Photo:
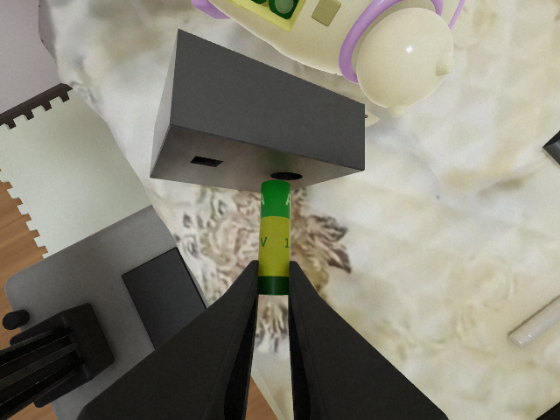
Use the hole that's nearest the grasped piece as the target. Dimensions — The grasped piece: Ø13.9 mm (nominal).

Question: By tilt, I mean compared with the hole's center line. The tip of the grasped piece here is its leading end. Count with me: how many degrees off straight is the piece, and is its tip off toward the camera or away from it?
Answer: 11 degrees, away from the camera.
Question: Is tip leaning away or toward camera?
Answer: away
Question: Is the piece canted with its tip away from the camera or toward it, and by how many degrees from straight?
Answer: Tip away from the camera, 11°
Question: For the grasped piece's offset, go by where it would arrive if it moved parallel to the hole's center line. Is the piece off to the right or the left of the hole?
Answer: It's off to the left.
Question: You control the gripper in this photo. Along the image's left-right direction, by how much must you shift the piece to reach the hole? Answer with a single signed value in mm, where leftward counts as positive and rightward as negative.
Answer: -4.8 mm
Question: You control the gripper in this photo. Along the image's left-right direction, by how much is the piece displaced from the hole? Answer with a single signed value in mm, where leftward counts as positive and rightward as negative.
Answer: +4.8 mm
